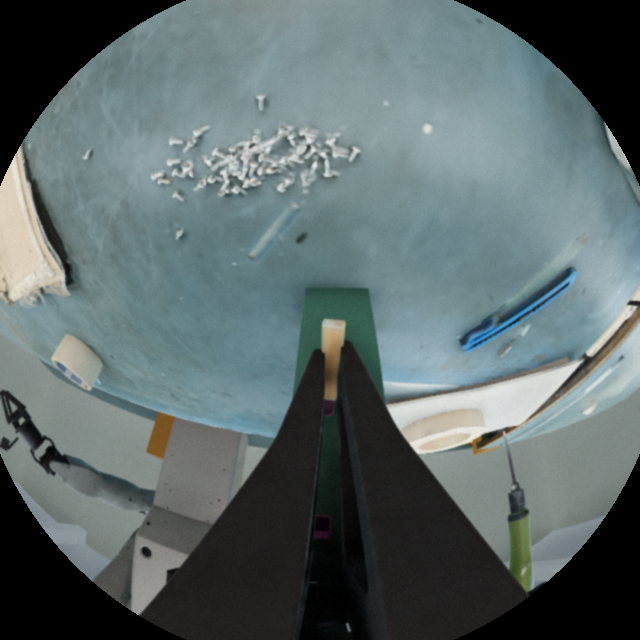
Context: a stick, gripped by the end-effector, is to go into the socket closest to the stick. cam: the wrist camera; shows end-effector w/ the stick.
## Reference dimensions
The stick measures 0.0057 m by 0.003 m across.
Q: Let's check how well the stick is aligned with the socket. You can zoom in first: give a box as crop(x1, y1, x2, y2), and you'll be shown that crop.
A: crop(270, 330, 370, 430)
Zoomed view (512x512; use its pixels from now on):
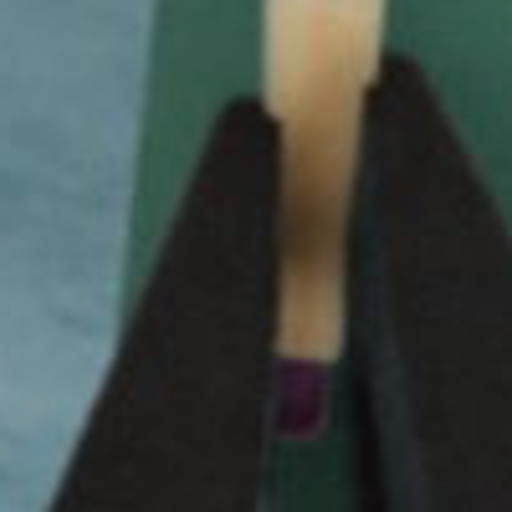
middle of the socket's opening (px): (252, 384)
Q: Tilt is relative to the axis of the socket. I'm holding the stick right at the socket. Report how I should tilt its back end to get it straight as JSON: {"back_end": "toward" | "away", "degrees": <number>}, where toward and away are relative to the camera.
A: {"back_end": "away", "degrees": 2}
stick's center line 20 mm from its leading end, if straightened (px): (304, 207)
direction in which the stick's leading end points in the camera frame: [0.00, 0.67, 0.74]
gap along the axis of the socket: 8.6 mm
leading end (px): (303, 344)
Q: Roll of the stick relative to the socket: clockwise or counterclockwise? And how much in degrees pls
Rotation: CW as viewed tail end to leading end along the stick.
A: 6° clockwise
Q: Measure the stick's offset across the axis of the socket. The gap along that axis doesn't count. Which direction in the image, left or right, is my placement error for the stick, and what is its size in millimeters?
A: Right, 4.2 mm
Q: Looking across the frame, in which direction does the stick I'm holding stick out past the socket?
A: To the right.
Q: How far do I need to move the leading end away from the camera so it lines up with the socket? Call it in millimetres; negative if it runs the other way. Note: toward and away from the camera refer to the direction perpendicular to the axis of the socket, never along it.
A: 0.5
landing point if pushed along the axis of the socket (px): (302, 388)
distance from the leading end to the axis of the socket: 4.2 mm
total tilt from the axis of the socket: 2°
